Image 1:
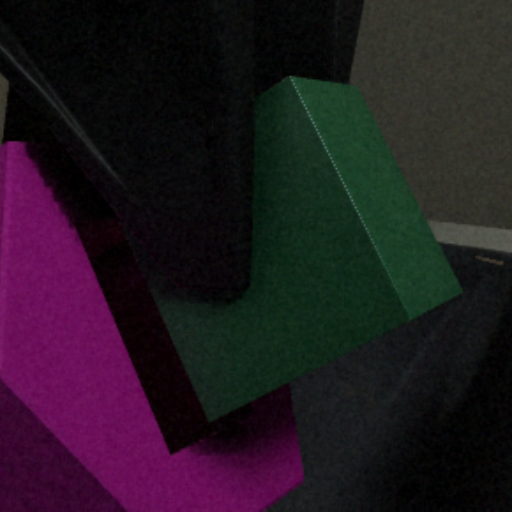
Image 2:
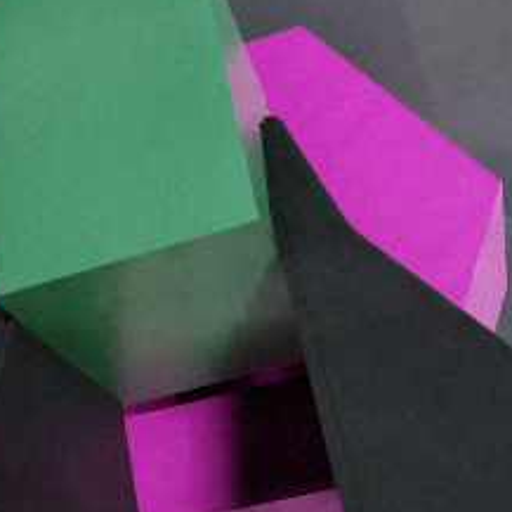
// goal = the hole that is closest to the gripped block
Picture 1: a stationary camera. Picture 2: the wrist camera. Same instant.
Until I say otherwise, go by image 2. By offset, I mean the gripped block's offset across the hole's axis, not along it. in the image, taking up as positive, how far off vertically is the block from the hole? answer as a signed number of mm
-1.6 mm

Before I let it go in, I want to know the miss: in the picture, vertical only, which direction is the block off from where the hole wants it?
Down

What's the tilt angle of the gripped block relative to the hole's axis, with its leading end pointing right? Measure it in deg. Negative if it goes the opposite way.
0

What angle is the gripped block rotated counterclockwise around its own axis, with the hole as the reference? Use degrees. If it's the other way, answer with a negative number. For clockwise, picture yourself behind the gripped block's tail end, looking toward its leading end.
+1
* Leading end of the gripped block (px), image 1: (200, 292)
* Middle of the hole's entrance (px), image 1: (169, 322)
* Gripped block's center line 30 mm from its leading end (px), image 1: (349, 208)
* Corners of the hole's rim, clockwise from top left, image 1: (73, 221), (167, 213), (255, 412), (170, 456)
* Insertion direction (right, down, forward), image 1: [-0.82, 0.48, 0.31]
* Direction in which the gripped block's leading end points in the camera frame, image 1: [-0.81, 0.49, 0.32]
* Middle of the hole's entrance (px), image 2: (209, 259)
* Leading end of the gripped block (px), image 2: (197, 244)
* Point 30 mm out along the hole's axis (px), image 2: (135, 148)
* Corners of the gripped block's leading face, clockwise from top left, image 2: (88, 151), (264, 95), (327, 354), (123, 407)
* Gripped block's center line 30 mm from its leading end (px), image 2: (116, 122)
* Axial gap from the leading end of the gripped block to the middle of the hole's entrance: 8.0 mm
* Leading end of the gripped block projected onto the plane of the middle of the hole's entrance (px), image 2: (214, 269)
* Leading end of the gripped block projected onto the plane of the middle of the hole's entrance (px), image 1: (163, 313)
